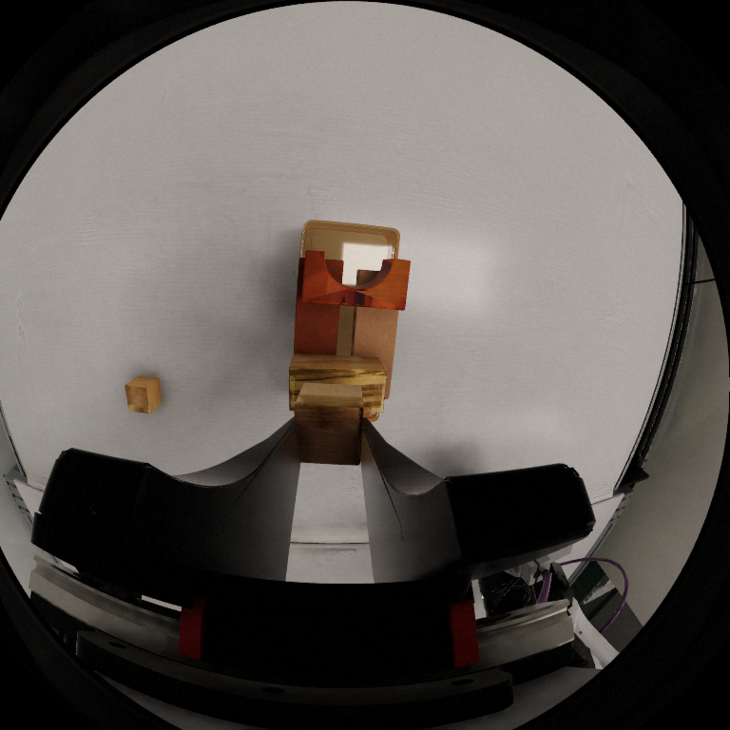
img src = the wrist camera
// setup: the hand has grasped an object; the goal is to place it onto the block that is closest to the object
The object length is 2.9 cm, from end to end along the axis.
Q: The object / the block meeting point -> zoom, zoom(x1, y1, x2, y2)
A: zoom(260, 290, 460, 490)
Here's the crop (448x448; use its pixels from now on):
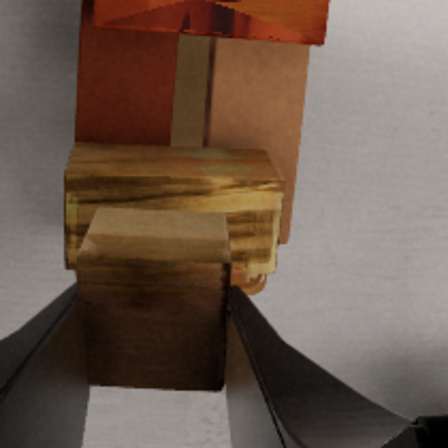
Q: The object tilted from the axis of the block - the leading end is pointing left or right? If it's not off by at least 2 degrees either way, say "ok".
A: right
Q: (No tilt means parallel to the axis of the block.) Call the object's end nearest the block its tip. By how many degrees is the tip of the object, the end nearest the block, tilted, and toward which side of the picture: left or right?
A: 5° to the right
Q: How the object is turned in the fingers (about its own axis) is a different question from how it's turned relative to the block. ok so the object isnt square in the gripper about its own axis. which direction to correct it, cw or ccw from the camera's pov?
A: ccw
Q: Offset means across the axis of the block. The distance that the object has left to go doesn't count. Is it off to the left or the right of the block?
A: left
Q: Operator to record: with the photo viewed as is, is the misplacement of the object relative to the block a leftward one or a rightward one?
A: Leftward
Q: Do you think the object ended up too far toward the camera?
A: Yes
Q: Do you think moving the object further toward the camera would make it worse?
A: Yes
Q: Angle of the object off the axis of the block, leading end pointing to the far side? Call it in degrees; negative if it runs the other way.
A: 3
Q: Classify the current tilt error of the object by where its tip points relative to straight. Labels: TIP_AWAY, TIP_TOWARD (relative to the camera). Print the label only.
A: TIP_AWAY
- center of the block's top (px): [173, 226]
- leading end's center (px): [159, 268]
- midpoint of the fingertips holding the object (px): [154, 279]
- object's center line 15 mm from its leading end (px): [156, 297]
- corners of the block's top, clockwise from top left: [62, 172], [286, 178], [276, 276], [64, 272]
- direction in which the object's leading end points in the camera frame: [-0.05, -0.26, 0.96]
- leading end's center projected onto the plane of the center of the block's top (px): [156, 219]
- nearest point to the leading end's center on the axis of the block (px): [179, 277]
